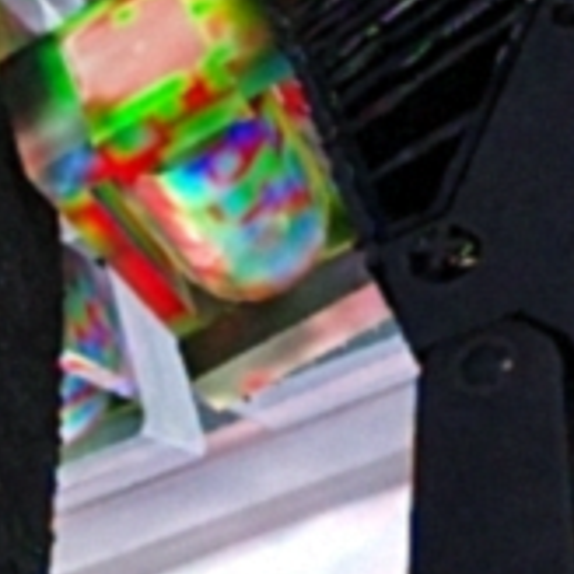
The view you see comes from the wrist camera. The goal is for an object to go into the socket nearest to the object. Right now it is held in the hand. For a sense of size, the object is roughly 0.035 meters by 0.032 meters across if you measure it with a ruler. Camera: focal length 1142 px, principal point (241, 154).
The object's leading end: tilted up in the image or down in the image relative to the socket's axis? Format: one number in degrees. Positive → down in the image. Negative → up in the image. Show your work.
Leading end at (288, 275)
50 mm back along its center line: (139, 58)
If it were straight, that would be at (163, 147)
The difference has a component of 99.0 px up in the image
At about 8.24 px/mm, that's 99.0 / 8.24 = 12.0 mm
Its top leans asin(12.0 / 50) = 14° that way, so its leading end points down in the image
Answer: 14
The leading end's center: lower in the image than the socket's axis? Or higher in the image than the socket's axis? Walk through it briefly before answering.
Leading end at (288, 275), socket at (284, 241)
Gap along the axis ≈ 5.6 mm
Pushed straight in, it lands at (298, 285)
Its miss has a component of 45.1 px down in the image
Scale that way ≈ 6.35 px/mm
Offset = 45.1 / 6.35 = 7.1 mm
Answer: lower
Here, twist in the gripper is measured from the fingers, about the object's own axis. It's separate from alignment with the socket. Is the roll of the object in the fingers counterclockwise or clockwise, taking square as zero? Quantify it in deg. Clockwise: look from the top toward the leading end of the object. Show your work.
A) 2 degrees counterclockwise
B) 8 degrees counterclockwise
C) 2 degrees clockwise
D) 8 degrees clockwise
Across its leading end, its midline runs from (210, 318) to (366, 231)
Square in the fingers, that would run from (207, 308) to (370, 240)
So it's rolled about 8° counterclockwise
Answer: B
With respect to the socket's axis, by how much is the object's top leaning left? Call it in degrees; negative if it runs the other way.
4
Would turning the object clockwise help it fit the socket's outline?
Yes.
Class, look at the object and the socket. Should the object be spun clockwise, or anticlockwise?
clockwise
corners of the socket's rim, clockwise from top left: (134, 178), (364, 80), (458, 313), (200, 413)
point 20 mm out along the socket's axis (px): (245, 197)
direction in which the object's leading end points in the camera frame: [0.37, 0.57, 0.74]
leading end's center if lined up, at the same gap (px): (274, 230)
